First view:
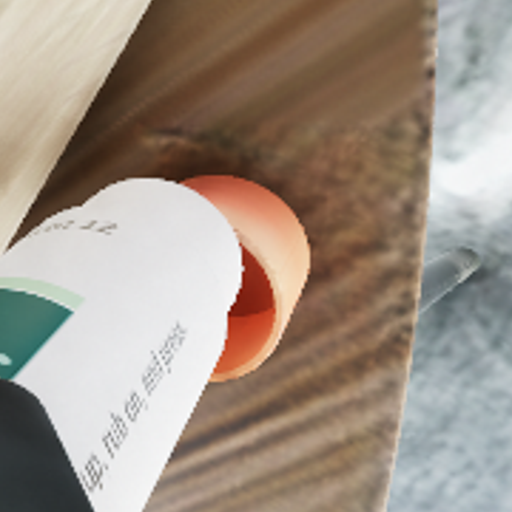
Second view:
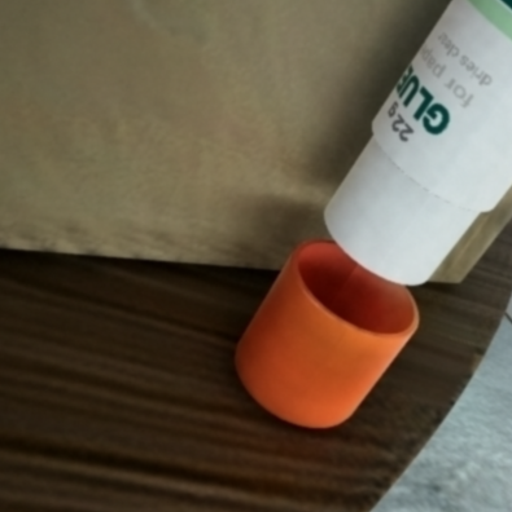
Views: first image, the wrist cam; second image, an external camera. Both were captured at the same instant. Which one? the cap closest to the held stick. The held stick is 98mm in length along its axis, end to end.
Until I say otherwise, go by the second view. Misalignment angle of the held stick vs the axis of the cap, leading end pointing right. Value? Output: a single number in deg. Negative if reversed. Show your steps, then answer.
Leading end at (379, 241)
30 mm back along its center line: (469, 115)
If it were straight, that would be at (465, 112)
The difference has a component of 4.8 px right
At about 5.81 px/mm, that's 4.8 / 5.81 = 0.8 mm
Its back end leans asin(0.8 / 30) = 2° that way, so its leading end points left
=> -2
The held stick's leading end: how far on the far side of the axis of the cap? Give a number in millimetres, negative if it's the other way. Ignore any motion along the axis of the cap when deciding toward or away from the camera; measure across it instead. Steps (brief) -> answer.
The second view: leading end at (379, 241), cap at (357, 286)
The first view: leading end at (152, 257), cap at (185, 297)
Let g be the gap along the axis, d the offset away from the second view's camera, and s the offset to the right in the second view
s ≈ -1.4 mm
In the second view it looks 9.4 mm out along the axis: 0.87 g + 0.5 d = 9.4
In the first view it looks -2.0 mm out along the axis: 0.43 g - 0.67 d - 0.61 s = -2.0
Solving: g = 6.1 mm, d = 8.2 mm
=> 8.2
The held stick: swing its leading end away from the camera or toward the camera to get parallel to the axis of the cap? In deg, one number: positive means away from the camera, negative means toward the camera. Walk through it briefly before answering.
Leading end at (379, 241)
30 mm back along its center line: (469, 115)
If it were straight, that would be at (465, 112)
The difference has a component of 0.3 px toward the camera
At about 1.56 px/mm, that's 0.3 / 1.56 = 0.2 mm
Its back end leans asin(0.2 / 30) = 0° that way
=> 0
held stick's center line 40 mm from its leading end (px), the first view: (55, 373)
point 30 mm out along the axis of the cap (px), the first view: (120, 382)
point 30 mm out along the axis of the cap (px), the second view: (445, 157)
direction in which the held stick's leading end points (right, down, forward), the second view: [-0.56, 0.72, 0.42]
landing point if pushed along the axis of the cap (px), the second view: (363, 264)
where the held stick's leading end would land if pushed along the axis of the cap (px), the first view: (164, 245)
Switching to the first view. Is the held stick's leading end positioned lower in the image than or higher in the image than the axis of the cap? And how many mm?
higher, 7.5 mm
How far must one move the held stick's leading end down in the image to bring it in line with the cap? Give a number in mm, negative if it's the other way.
7.5
